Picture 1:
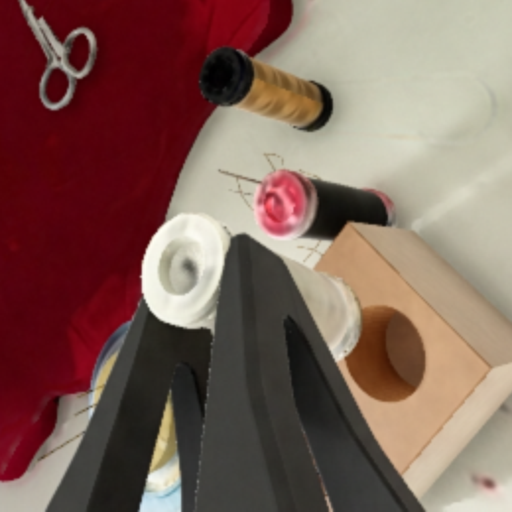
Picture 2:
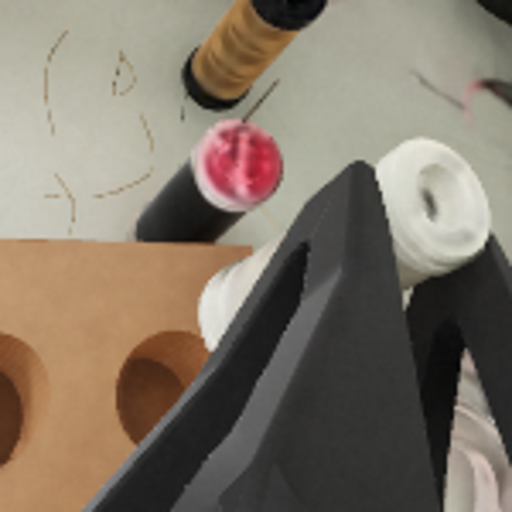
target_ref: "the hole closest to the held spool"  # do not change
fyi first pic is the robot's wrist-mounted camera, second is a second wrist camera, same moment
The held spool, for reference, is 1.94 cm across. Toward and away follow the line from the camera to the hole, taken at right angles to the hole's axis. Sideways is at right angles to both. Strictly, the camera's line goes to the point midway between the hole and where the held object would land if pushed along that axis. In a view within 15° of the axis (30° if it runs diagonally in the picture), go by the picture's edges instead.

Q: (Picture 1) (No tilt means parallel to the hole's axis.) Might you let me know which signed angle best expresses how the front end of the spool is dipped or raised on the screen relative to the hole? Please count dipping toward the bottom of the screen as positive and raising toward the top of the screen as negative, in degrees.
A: +10°
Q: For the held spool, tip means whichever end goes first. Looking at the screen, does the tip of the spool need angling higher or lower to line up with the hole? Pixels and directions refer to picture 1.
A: Higher
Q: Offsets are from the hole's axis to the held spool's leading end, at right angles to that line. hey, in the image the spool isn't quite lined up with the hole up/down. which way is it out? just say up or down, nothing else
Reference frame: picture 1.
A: up
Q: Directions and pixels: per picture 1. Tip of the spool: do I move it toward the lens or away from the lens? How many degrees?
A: Toward the lens, 6°
